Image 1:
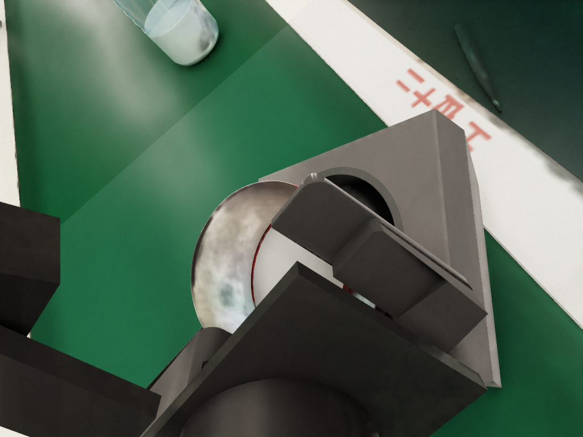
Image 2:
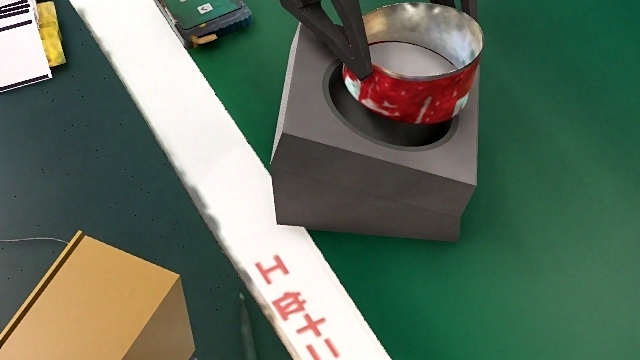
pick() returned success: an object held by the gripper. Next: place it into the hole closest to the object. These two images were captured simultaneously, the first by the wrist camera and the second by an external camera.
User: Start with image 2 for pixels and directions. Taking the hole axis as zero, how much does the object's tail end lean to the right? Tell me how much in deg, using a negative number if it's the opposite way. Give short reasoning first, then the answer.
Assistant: Leading end at [405, 82]
30 mm back along its center line: [415, 47]
If it were straight, that would be at [420, 48]
The difference has a component of 5.2 px to the left
At about 1.56 px/mm, that's 5.2 / 1.56 = 3.3 mm
Its tail end leans asin(3.3 / 30) = 6° that way, so its leading end points to the right
=> -6
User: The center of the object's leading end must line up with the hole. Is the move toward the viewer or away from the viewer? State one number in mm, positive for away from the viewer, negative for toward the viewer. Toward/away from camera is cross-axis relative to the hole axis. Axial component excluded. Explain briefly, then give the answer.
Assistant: Image 2: leading end at [405, 82], hole at [391, 100]
Image 1: leading end at [309, 275], hole at [327, 250]
Let g be the gap along the axis, d the offset away from image 2's camera, and s the offset to the right in image 2
s ≈ 4.1 mm
In image 2 it looks 14.4 mm out along the axis: 0.77 g + 0.63 d = 14.4
In image 1 it looks 15.0 mm across the axis (down is positive): 1.0 d + 0.1 s = 15.0
Solving: g = 6.8 mm, d = 14.6 mm
=> -14.6
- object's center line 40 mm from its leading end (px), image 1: [256, 267]
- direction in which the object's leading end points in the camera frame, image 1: [0.64, 0.19, 0.75]
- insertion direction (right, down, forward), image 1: [0.72, 0.19, 0.67]
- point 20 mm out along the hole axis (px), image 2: [400, 77]
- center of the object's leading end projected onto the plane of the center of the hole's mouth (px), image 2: [402, 89]
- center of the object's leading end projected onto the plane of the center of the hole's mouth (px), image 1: [317, 276]
